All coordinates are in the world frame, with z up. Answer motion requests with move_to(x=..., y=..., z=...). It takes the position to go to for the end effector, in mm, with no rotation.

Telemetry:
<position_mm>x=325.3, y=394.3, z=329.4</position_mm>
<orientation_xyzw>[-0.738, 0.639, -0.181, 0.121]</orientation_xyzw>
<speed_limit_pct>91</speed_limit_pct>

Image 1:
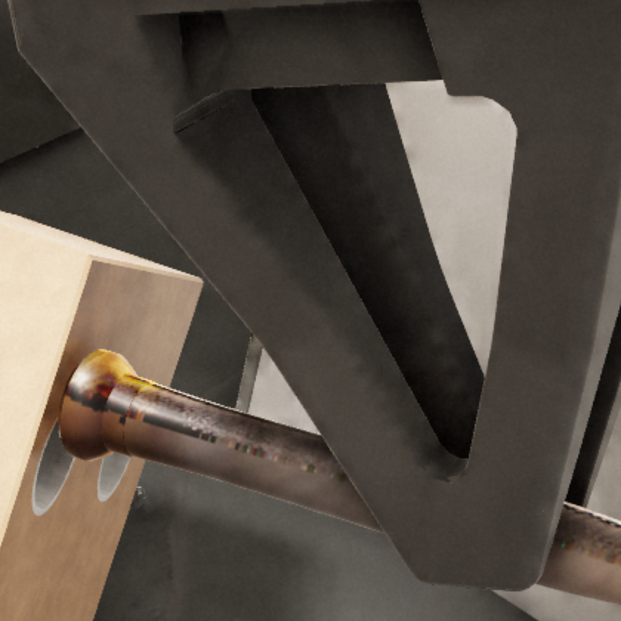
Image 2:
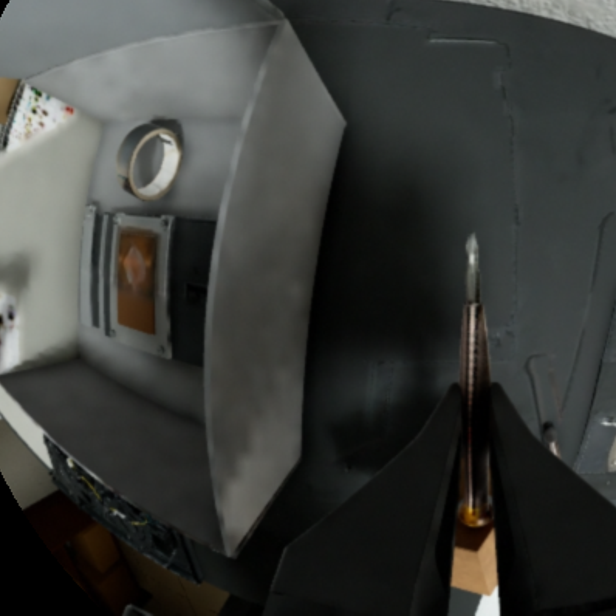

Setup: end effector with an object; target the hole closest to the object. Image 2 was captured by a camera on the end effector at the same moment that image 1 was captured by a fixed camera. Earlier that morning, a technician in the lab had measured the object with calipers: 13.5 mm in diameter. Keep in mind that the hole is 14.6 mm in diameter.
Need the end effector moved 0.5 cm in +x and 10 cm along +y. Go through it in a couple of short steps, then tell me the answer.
Now at x=325.3, y=394.3, z=329.4
Move by x=5.0, y=100.0, z=0.0
x: 325.3 + 5.0 = 330.3
y: 394.3 + 100.0 = 494.3
z: 329.4 + 0.0 = 329.4
Final answer: move_to(x=330.3, y=494.3, z=329.4)
